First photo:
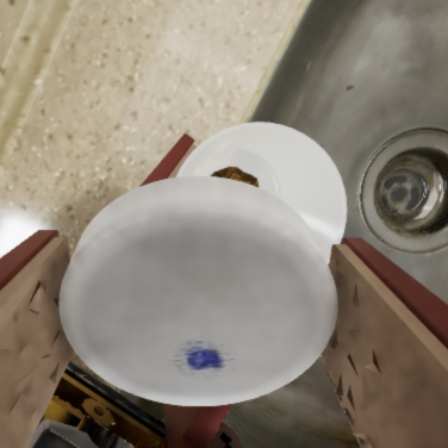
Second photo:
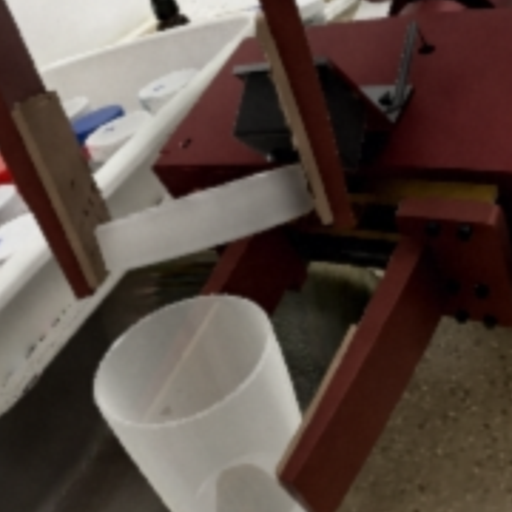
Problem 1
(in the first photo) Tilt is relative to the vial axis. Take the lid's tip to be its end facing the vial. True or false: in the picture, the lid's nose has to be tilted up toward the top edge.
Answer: False
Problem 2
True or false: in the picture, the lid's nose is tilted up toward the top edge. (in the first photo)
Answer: True
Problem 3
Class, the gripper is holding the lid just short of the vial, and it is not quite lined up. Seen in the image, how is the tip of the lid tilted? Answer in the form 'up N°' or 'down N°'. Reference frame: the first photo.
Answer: up 24°
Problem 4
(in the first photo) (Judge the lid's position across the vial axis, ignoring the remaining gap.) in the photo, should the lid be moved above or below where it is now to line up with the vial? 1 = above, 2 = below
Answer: 1
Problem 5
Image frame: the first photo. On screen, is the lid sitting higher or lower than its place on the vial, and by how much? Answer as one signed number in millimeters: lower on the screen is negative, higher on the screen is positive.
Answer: -11 mm
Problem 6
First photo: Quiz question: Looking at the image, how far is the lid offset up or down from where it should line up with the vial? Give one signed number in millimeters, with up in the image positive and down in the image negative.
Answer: -11 mm
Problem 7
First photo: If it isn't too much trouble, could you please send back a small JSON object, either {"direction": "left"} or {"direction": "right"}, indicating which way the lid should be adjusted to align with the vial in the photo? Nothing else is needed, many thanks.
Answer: {"direction": "right"}
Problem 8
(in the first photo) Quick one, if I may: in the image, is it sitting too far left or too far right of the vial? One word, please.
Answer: left
